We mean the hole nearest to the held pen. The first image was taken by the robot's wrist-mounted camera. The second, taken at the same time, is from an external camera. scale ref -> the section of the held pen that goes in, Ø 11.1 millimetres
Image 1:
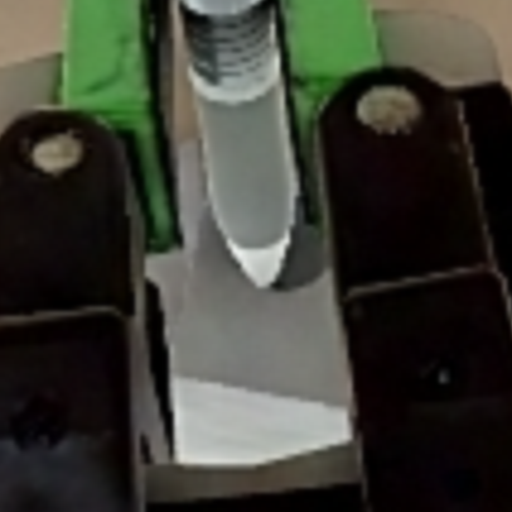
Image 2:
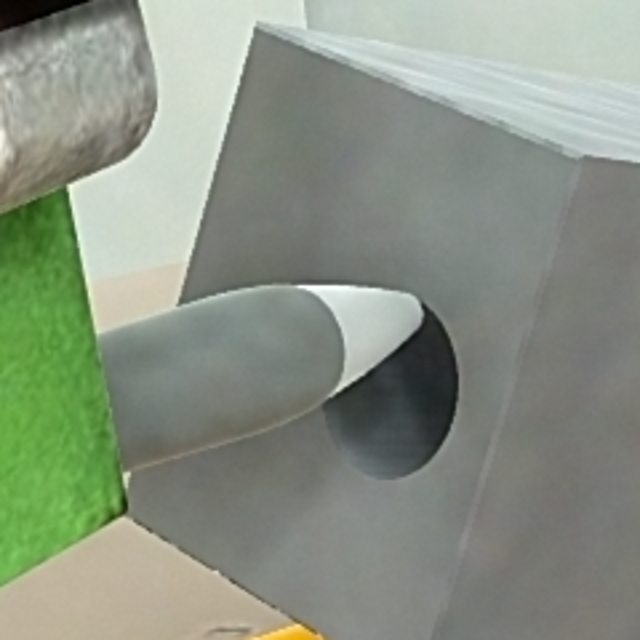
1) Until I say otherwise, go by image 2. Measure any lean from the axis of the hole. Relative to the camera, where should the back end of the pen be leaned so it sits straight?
Away from the camera
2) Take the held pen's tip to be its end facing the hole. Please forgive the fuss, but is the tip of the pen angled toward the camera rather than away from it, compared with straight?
No
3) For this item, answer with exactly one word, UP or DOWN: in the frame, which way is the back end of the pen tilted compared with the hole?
DOWN
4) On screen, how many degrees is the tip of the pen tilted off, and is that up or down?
12.3°, up
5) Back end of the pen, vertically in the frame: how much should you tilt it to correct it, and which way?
12.3°, up
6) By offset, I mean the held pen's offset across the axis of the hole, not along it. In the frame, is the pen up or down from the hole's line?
It's up from the line in the frame.
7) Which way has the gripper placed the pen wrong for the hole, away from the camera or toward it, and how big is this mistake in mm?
Toward the camera, 3.9 mm.
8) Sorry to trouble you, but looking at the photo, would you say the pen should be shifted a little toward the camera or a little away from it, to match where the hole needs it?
away
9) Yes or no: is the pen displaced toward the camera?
Yes
